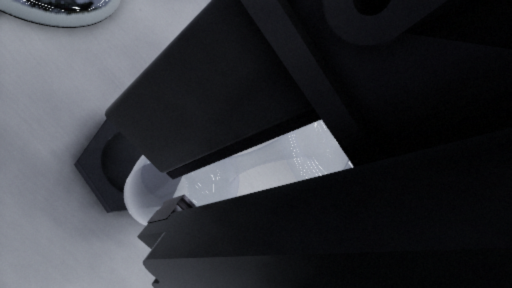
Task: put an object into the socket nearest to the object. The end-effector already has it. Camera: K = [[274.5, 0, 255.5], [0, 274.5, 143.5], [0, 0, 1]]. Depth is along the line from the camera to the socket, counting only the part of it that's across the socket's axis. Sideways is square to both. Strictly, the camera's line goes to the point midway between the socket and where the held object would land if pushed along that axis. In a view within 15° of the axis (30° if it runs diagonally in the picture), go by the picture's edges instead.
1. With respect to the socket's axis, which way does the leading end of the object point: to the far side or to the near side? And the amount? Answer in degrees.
0 degrees
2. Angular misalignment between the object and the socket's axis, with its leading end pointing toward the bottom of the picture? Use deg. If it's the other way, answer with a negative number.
0
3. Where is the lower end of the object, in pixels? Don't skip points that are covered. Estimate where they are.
[158, 192]
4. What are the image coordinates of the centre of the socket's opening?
[140, 160]
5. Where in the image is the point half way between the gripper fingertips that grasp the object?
[340, 111]
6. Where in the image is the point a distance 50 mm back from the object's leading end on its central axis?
[182, 184]
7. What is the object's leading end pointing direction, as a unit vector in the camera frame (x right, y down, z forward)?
[-0.65, 0.26, 0.72]
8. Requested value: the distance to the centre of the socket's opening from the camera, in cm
28.4 cm
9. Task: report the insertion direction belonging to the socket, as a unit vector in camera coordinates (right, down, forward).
[-0.64, 0.27, 0.72]
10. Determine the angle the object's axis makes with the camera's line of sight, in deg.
23 degrees
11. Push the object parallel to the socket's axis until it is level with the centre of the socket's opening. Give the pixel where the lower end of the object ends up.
[156, 193]
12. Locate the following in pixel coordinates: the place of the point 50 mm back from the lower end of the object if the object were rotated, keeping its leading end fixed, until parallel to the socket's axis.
[182, 184]
